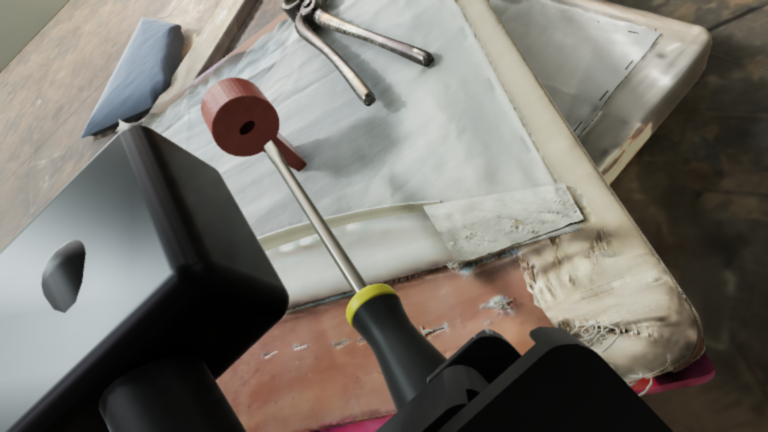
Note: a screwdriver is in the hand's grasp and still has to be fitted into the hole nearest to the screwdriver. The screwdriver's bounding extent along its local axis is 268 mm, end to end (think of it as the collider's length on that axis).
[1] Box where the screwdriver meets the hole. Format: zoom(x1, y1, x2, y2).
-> zoom(210, 90, 310, 190)
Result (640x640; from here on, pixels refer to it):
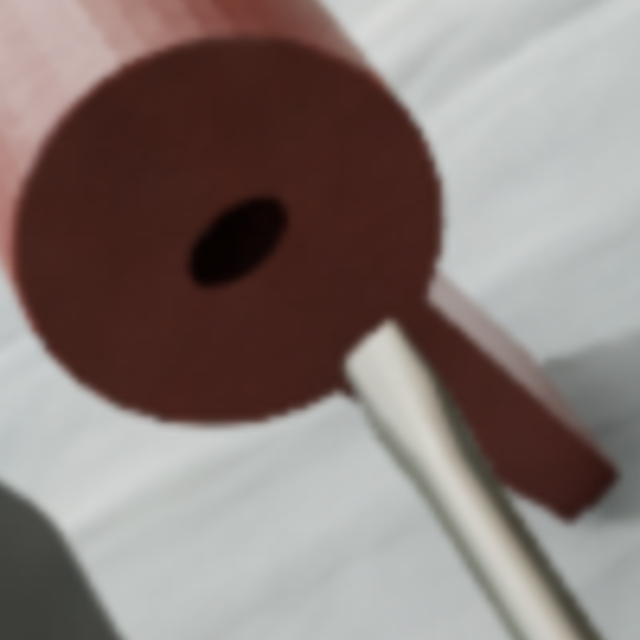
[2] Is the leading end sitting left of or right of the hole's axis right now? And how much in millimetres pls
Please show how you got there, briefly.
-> Leading end at [367, 344], hole at [238, 242]
Gap along the axis ≈ 28.2 mm
Pushed straight in, it lands at [288, 227]
Its miss has a component of 50.2 px right
Scale that way ≈ 8.69 px/mm
Offset = 50.2 / 8.69 = 5.8 mm
Final answer: Right, 5.8 mm
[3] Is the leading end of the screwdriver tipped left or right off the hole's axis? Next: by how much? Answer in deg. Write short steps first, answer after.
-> Leading end at [367, 344]
50 mm back along its center line: [526, 591]
If it were straight, that would be at [535, 592]
The difference has a component of 7.0 px left
At about 10.27 px/mm, that's 7.0 / 10.27 = 0.7 mm
Its rear end leans asin(0.7 / 50) = 1° that way, so its leading end points right
Final answer: Right, 1 degree
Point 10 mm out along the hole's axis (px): [264, 282]
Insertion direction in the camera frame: [-0.51, -0.60, 0.62]
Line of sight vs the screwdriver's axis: 34 degrees
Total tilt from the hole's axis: 1 degree
